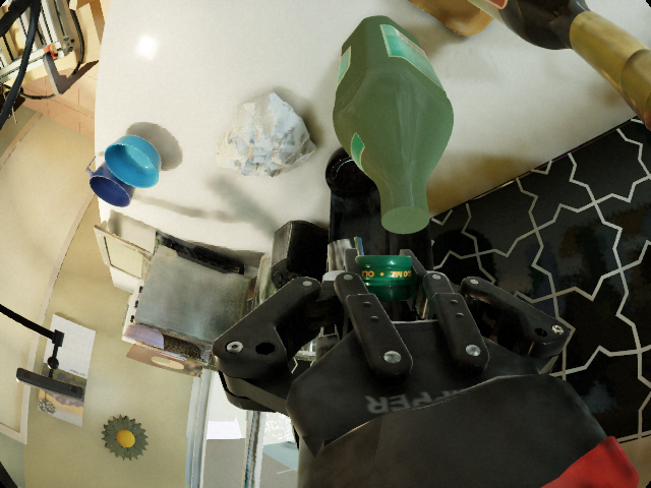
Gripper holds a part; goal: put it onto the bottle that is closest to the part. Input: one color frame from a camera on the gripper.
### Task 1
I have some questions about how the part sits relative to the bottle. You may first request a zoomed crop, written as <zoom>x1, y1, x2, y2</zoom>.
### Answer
<zoom>320, 190, 460, 330</zoom>
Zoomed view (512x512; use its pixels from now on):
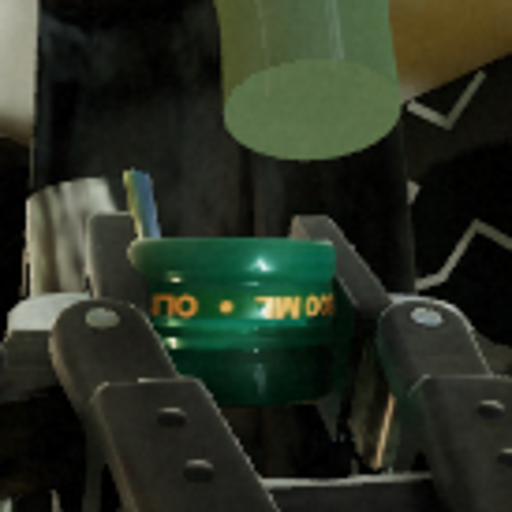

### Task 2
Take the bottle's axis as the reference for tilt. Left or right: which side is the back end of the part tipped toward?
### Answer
Left

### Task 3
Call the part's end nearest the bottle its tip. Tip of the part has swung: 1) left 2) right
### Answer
2

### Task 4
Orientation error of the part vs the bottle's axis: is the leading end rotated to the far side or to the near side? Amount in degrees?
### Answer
near side, 26 degrees

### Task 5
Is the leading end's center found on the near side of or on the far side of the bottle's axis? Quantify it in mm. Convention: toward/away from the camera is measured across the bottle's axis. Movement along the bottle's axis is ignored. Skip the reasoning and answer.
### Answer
far side, 16.7 mm

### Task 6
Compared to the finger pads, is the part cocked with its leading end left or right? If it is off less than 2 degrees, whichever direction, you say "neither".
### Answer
neither

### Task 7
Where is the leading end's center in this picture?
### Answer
(232, 239)

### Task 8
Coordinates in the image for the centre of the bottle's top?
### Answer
(312, 113)

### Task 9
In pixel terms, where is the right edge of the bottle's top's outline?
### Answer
(402, 109)

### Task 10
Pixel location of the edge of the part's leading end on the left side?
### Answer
(129, 238)

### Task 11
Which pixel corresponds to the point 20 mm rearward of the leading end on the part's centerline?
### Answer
(229, 372)

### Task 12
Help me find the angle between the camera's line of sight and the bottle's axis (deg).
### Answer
56 degrees

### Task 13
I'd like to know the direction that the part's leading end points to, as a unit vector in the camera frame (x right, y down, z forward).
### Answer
[0.02, -1.00, 0.05]

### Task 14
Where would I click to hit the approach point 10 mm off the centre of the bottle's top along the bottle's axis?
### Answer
(317, 174)

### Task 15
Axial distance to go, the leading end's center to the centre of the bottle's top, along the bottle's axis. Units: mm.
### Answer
10.9 mm

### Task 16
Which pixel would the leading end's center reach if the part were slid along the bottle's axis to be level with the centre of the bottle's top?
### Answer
(231, 177)

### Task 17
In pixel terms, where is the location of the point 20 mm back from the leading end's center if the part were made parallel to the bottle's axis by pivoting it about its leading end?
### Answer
(233, 365)
